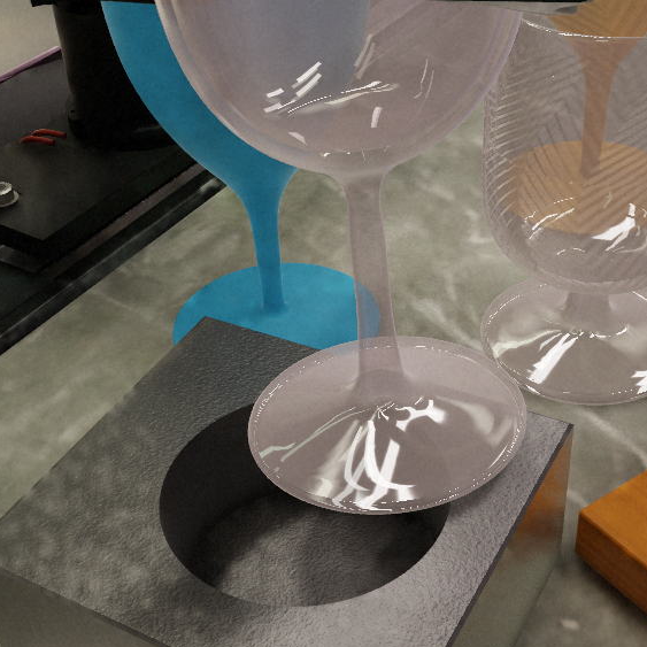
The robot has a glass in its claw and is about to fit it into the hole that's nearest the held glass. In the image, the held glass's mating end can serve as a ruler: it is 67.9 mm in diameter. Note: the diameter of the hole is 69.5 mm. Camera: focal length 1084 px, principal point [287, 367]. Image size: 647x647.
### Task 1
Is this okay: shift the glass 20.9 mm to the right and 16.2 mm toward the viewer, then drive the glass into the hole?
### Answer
No. That move goes the wrong way. Swing the glass's back end 2.3 degrees to the right and 4.4 degrees toward the viewer, pivoting on its lower end. Move the glass 20.9 mm to the left and 16.2 mm toward the viewer. Then slide it straight in.
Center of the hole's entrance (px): [304, 489]
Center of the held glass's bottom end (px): [385, 421]
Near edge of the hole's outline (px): [307, 606]
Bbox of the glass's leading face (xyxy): [249, 344, 526, 517]
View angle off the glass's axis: 52.0 degrees
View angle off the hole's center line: 44.4 degrees
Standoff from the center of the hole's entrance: 4.9 mm
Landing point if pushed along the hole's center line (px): [386, 436]
